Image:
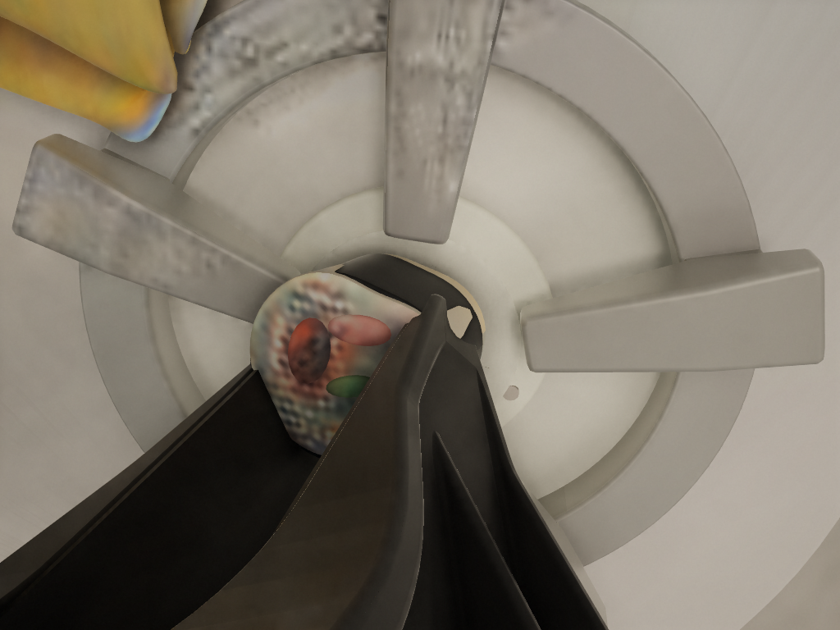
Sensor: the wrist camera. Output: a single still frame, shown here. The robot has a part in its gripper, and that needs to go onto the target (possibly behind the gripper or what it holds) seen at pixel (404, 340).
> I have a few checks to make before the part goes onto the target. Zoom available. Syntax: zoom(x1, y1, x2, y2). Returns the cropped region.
zoom(310, 170, 720, 580)
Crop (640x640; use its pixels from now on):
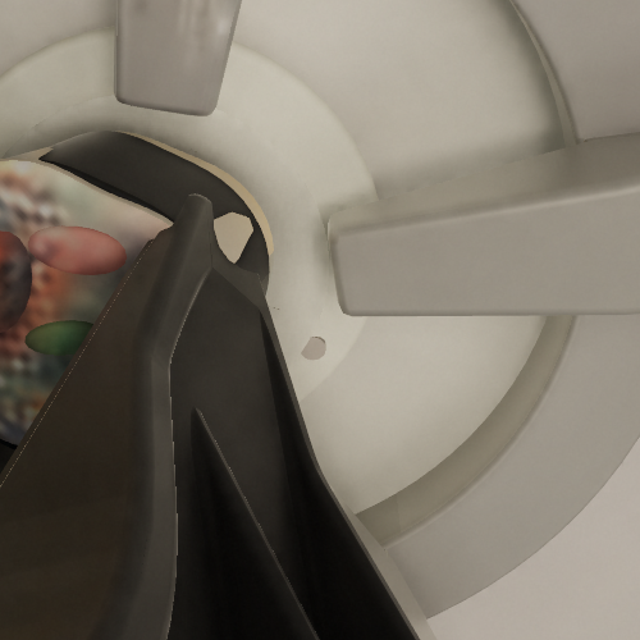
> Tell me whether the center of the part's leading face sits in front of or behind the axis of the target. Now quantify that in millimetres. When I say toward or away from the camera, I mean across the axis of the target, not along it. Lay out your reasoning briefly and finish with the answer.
Leading end at (144, 264), target at (147, 265)
Gap along the axis ≈ 4.0 mm
Pushed straight on, it lands at (148, 250)
Its miss has a component of 15.5 px toward the viewer
Scale that way ≈ 7.56 px/mm
Offset = 15.5 / 7.56 = 2.1 mm
So: 2.1 mm in front
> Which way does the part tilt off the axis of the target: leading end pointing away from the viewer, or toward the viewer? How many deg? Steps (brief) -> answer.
Leading end at (144, 264)
20 mm back along its center line: (87, 335)
If it were straight, that would be at (118, 349)
The difference has a component of 1.9 px toward the viewer
At about 8.52 px/mm, that's 1.9 / 8.52 = 0.2 mm
Its rear end leans asin(0.2 / 20) = 1° that way, so its leading end points away from the viewer
So: 1° away
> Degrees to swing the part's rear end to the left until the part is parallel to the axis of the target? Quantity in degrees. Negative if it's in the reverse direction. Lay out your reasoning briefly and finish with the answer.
Leading end at (144, 264)
20 mm back along its center line: (87, 335)
If it were straight, that would be at (118, 349)
The difference has a component of 33.8 px to the left
At about 9.83 px/mm, that's 33.8 / 9.83 = 3.4 mm
Its rear end leans asin(3.4 / 20) = 10° that way, so its leading end points to the right
So: -10
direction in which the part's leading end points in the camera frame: [0.27, -0.34, 0.90]
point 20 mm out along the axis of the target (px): (123, 347)
